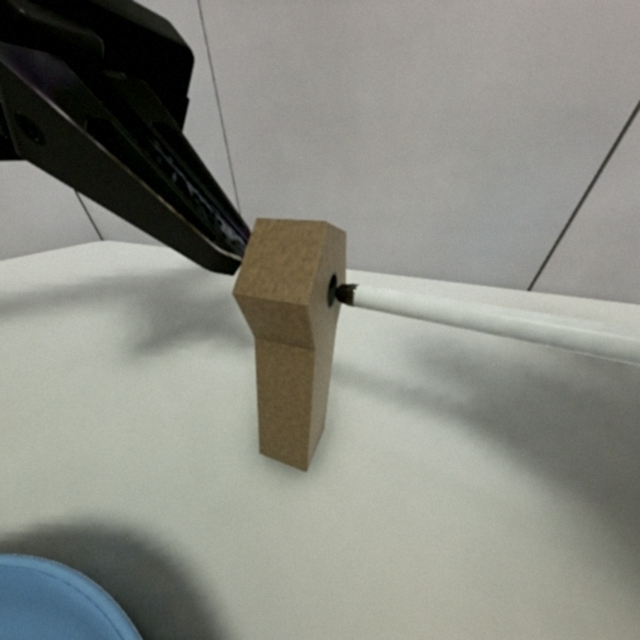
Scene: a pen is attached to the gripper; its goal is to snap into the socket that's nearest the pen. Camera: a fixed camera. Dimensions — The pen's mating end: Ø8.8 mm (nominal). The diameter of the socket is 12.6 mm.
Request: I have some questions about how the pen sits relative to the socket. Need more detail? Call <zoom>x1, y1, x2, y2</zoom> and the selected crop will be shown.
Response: <zoom>300, 210, 430, 340</zoom>
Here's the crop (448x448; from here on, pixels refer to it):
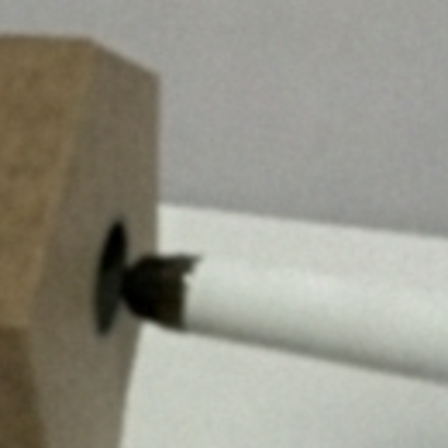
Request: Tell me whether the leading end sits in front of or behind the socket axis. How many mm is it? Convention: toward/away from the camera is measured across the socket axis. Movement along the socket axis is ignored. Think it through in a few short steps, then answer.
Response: Leading end at x=124, y=283, socket at x=111, y=278
Gap along the axis ≈ 0.4 mm
Pushed straight in, it lands at x=120, y=282
Its miss has a component of 9.3 px away from the viewer
Scale that way ≈ 2.13 px/mm
Offset = 9.3 / 2.13 = 4.4 mm
Answer: behind, 4.4 mm
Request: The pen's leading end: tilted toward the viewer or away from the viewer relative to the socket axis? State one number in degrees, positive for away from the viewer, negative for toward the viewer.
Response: 10
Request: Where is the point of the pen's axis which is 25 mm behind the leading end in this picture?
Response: x=350, y=324
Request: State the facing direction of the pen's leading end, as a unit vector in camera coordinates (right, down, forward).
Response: [-0.87, -0.22, 0.43]
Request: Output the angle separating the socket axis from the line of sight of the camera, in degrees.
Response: 76 degrees
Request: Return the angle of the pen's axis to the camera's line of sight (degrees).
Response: 67 degrees
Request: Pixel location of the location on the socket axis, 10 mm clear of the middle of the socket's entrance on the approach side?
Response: x=202, y=291
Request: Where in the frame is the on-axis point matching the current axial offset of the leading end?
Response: x=115, y=279
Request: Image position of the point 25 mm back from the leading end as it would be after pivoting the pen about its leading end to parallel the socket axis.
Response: x=352, y=315
